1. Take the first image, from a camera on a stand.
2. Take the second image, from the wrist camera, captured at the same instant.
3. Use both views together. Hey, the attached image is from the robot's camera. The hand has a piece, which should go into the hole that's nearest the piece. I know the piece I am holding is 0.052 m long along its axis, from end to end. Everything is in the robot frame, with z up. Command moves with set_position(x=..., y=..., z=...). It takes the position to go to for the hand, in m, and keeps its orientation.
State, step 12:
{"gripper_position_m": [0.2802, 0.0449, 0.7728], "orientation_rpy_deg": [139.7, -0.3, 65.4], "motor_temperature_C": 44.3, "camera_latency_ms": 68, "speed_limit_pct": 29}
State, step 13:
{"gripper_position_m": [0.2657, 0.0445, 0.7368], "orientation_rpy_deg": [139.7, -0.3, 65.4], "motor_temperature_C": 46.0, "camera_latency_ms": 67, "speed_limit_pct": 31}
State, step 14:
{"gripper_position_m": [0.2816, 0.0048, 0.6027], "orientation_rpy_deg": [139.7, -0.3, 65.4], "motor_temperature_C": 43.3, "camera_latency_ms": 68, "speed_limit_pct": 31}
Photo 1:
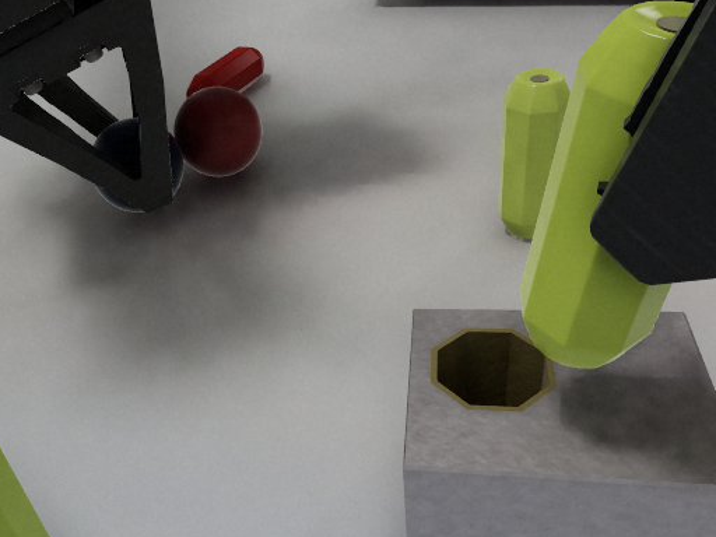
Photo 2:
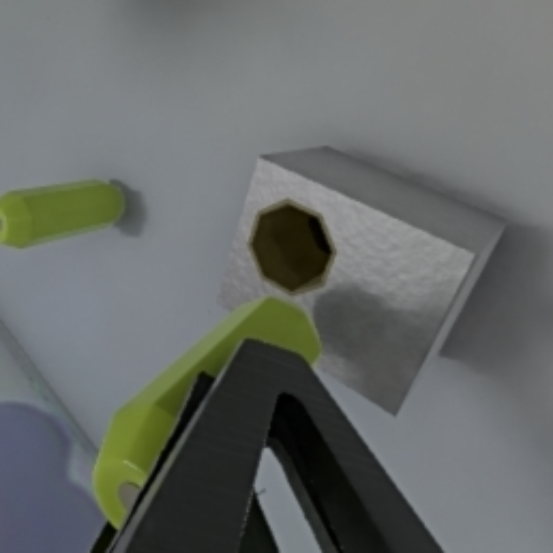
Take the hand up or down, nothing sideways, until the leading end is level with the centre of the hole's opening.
set_position(x=0.2816, y=0.0048, z=0.5872)
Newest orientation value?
[139.7, -0.3, 65.4]
